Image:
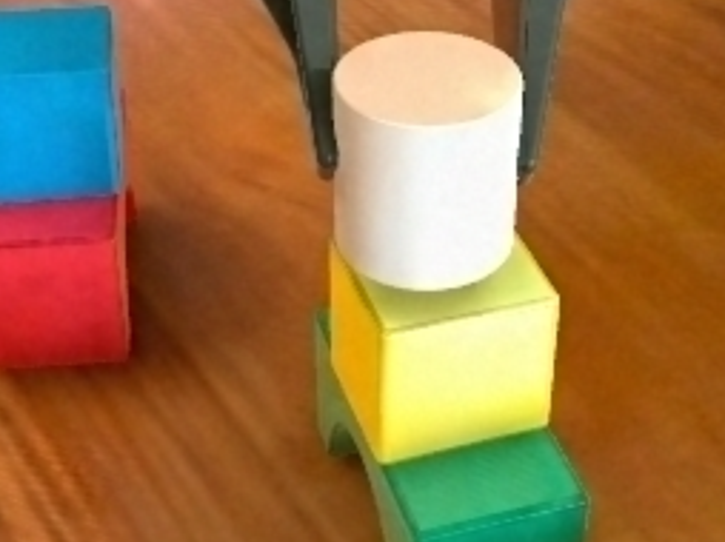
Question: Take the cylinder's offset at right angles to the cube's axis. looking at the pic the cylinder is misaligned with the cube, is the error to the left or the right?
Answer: to the left

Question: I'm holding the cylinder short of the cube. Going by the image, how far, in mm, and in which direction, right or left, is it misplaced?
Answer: 3.2 mm, left
